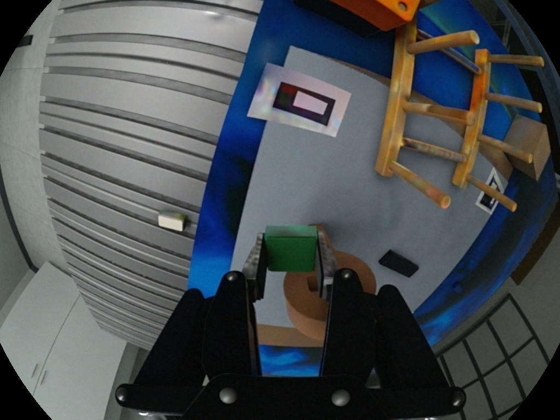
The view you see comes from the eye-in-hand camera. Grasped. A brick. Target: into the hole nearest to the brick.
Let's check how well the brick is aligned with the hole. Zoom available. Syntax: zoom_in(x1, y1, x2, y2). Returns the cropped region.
zoom_in(140, 150, 370, 380)
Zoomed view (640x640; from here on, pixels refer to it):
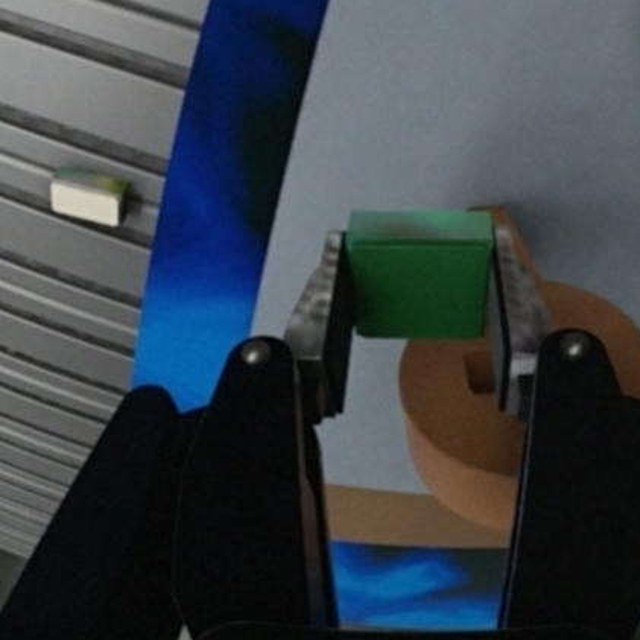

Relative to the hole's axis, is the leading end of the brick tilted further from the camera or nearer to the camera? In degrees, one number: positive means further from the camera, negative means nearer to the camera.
0

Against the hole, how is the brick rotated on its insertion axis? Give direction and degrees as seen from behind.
Clockwise 6°

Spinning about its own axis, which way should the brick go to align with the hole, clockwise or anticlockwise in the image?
It should go anticlockwise.

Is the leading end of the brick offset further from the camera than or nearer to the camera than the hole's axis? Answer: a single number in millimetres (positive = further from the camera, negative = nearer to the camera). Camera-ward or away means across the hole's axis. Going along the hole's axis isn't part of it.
-5

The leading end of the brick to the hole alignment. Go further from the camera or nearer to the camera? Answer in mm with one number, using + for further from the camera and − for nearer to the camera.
+5

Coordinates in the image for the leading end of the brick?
[420, 326]

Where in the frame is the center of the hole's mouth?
[528, 365]

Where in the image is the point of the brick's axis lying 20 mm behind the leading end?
[420, 267]

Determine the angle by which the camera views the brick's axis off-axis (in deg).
42°

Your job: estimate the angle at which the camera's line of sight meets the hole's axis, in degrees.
39°

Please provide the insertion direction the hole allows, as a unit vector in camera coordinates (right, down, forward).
[0.11, 0.85, 0.52]

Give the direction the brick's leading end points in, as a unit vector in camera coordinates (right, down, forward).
[0.03, 0.85, 0.53]
